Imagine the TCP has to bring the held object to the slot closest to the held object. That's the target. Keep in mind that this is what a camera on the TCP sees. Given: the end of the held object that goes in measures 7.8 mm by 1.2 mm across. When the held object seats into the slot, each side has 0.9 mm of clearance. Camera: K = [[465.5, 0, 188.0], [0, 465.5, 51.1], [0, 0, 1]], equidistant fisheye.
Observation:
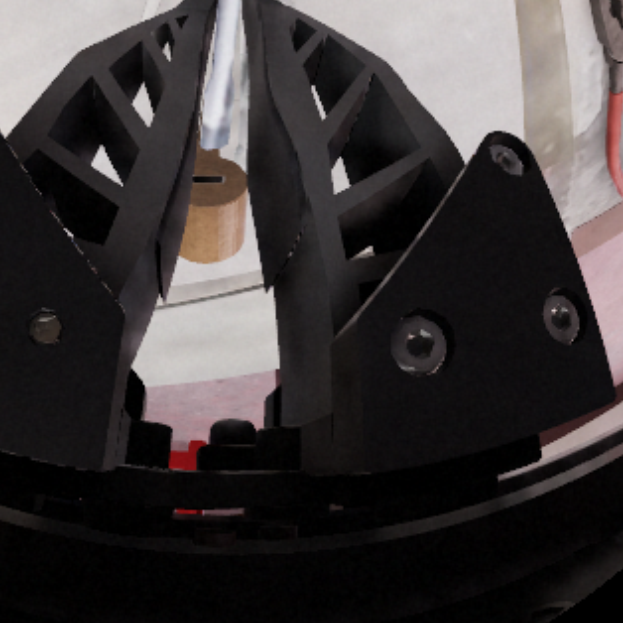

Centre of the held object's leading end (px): (213, 148)
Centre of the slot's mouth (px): (205, 179)
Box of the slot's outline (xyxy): [189, 176, 222, 182]
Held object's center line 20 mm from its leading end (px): (220, 86)
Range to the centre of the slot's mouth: 13.7 cm
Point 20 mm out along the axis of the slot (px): (205, 120)
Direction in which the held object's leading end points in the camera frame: [-0.05, 0.87, 0.49]
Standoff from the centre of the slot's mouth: 13.1 mm
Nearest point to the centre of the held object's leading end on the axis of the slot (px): (205, 142)
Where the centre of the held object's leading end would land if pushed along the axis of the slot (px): (213, 185)
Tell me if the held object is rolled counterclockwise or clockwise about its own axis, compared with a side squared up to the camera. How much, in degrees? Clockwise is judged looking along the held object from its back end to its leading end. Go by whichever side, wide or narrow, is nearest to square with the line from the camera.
Hard to tell from this view: somewhere between 4° counterclockwise and 32° counterclockwise. I'd look again from closer, or from another side.
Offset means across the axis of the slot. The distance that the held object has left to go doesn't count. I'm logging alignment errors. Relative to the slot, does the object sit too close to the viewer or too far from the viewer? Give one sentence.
It sits too close to the viewer.
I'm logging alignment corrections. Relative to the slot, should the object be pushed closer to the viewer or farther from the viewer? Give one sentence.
It should be pushed farther from the viewer.
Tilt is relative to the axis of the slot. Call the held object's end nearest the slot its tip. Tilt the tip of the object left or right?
Right
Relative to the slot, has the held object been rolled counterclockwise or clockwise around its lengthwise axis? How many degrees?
Hard to tell from this view: somewhere between 9° counterclockwise and 37° counterclockwise. I'd look again from closer, or from another side.
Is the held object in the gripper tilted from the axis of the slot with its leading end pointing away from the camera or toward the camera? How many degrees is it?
Away, 7°
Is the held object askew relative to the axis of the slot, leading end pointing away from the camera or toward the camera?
Away
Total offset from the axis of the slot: 3.8 mm
